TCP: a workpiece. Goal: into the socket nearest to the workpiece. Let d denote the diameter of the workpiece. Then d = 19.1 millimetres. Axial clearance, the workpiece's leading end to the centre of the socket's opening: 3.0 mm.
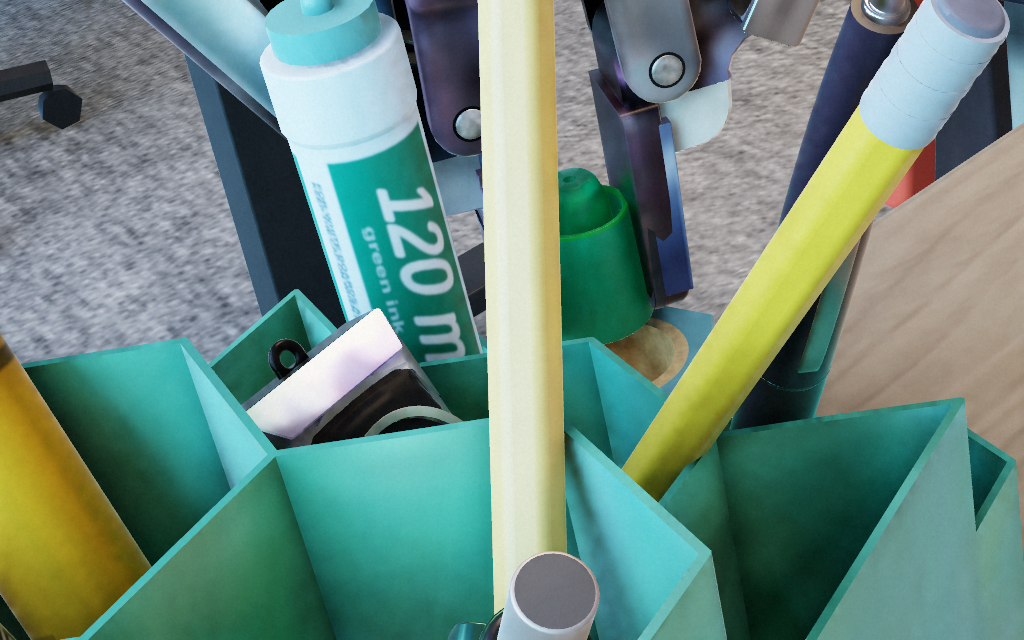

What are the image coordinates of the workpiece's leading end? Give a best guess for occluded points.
(598,314)
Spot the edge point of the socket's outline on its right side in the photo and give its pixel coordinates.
(674,345)
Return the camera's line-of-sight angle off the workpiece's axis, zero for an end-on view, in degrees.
58
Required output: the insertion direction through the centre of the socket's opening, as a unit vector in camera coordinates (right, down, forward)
[0.20, 0.83, 0.52]
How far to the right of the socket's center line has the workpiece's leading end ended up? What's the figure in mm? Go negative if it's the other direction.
-0.6
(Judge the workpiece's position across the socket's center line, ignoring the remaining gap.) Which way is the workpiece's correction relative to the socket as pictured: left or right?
Right
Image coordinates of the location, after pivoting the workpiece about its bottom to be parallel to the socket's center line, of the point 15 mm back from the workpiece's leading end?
(583,239)
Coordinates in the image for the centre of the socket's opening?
(611,358)
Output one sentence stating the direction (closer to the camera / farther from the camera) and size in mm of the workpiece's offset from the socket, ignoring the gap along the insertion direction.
The workpiece is 9.6 mm farther from the camera.
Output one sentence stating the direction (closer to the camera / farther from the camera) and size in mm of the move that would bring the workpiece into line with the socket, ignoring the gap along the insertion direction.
Move it 9.6 mm closer to the camera.
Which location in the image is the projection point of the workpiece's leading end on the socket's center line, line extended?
(608,344)
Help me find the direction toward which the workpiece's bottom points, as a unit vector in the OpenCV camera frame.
[0.20, 0.82, 0.53]
